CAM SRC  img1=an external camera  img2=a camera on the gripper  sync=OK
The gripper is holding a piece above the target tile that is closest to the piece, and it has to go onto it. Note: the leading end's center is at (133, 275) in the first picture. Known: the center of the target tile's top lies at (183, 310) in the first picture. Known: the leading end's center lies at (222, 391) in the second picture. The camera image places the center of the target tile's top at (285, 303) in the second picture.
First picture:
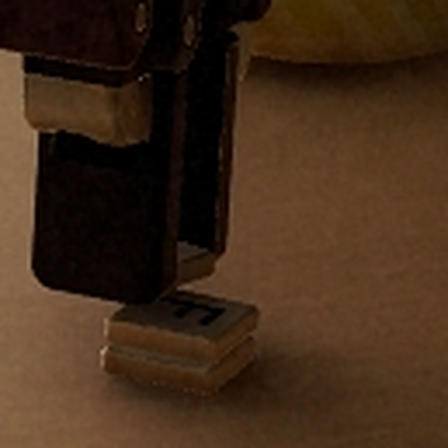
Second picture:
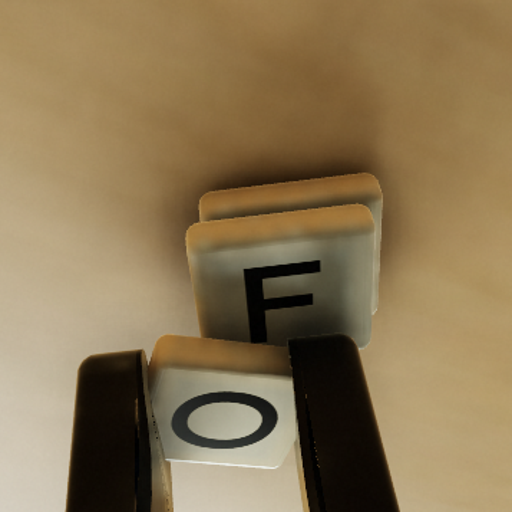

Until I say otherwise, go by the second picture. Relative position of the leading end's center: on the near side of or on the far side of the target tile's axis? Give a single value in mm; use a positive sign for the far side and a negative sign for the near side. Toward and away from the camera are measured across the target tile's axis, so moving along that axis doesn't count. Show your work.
The second picture: leading end at (222, 391), target tile at (285, 303)
The first picture: leading end at (133, 275), target tile at (183, 310)
Let g be the gap along the axis, d the offset away from the second picture's camera, and s the offset to the right in the second picture
s ≈ -8.0 mm
In the second picture it looks 8.4 mm out along the axis: 0.72 g + 0.69 d + 0.05 s = 8.4
In the first picture it looks -8.1 mm across the axis (right is positive): -0.94 d - 0.35 s = -8.1
Solving: g = 1.1 mm, d = 11.6 mm
Answer: 11.6

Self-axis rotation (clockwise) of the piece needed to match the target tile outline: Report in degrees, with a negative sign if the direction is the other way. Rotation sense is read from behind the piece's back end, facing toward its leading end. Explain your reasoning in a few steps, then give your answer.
Across its leading end, its midline runs from (140, 382) to (300, 398)
Matched to the target tile, that would run from (140, 400) to (305, 381)
So it's rolled about 20° clockwise
Answer: -20

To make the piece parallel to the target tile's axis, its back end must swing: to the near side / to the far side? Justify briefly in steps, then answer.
Leading end at (222, 391)
10 mm back along its center line: (229, 469)
If it were straight, that would be at (229, 467)
The difference has a component of 2.4 px to the far side
At about 5.51 px/mm, that's 2.4 / 5.51 = 0.4 mm
Its back end leans asin(0.4 / 10) = 2° that way, so its leading end points to the near side
Answer: Near side

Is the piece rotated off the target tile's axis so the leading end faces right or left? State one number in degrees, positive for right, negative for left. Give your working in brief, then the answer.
Leading end at (222, 391)
10 mm back along its center line: (229, 469)
If it were straight, that would be at (229, 467)
The difference has a component of 0.7 px left
At about 9.6 px/mm, that's 0.7 / 9.6 = 0.1 mm
Its back end leans asin(0.1 / 10) = 1° that way, so its leading end points right
Answer: 1

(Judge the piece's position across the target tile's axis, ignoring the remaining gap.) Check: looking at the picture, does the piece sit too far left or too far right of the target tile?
Too far left

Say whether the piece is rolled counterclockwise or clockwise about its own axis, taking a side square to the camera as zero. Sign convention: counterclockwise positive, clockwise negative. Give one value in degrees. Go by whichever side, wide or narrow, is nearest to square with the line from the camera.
-18
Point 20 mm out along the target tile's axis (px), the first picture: (191, 186)
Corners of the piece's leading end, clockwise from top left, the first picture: (48, 274), (131, 248), (218, 276), (135, 303)
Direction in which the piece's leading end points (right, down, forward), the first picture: [-0.02, 0.96, 0.28]
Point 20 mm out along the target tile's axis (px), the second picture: (316, 469)
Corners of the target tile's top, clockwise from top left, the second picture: (184, 246), (379, 223), (373, 352), (205, 372)
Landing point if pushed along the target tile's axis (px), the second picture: (221, 384)
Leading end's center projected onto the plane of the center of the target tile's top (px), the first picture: (133, 281)

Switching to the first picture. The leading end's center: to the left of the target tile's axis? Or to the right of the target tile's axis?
Left

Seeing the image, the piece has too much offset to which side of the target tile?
The left
